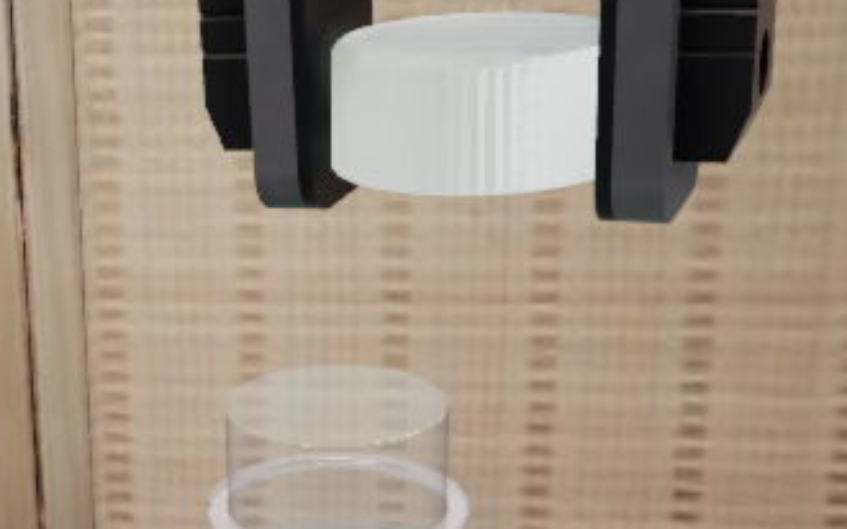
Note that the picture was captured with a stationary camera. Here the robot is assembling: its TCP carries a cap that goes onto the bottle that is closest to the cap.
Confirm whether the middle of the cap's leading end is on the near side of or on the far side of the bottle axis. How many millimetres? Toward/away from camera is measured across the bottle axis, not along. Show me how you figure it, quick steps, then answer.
Leading end at (474, 161), bottle at (335, 402)
Gap along the axis ≈ 30.0 mm
Pushed straight on, it lands at (470, 419)
Its miss has a component of 17.0 px to the near side
Scale that way ≈ 3.21 px/mm
Offset = 17.0 / 3.21 = 5.3 mm
=> Near side, 5.3 mm
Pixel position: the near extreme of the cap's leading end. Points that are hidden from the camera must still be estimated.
(480, 197)
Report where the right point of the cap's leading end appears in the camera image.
(622, 156)
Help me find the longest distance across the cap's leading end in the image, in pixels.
292 px
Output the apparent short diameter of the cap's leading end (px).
66 px
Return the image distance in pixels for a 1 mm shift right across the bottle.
8.6
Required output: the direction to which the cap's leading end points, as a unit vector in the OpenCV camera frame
[0.08, 0.94, 0.34]
